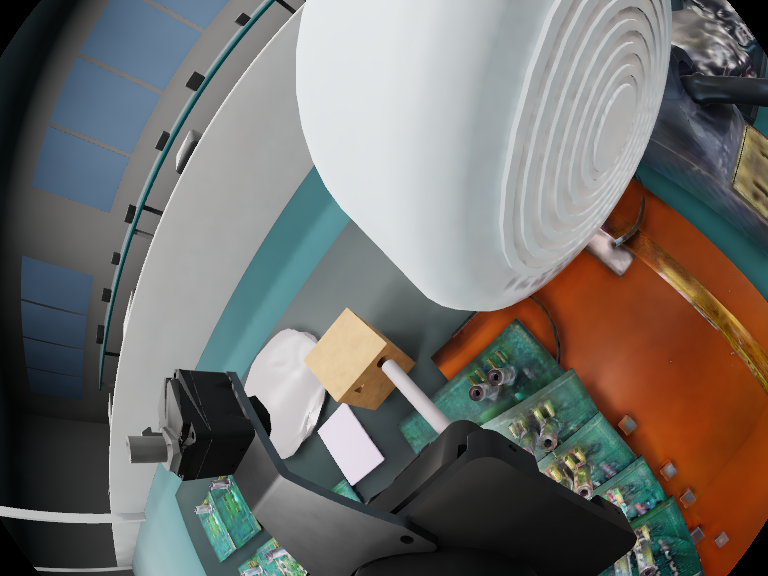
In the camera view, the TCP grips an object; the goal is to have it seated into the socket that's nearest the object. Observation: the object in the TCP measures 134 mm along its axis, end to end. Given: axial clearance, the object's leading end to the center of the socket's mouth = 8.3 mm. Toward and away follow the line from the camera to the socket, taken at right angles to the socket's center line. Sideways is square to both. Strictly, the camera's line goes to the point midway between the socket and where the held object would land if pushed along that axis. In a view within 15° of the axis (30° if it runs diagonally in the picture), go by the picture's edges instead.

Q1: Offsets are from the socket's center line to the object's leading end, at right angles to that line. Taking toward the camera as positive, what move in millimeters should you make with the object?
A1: -8.3 mm
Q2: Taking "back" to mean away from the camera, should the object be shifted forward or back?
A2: back
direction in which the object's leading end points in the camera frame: [-0.56, -0.51, 0.64]
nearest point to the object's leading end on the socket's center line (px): (391, 368)
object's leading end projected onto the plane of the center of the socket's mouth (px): (379, 357)
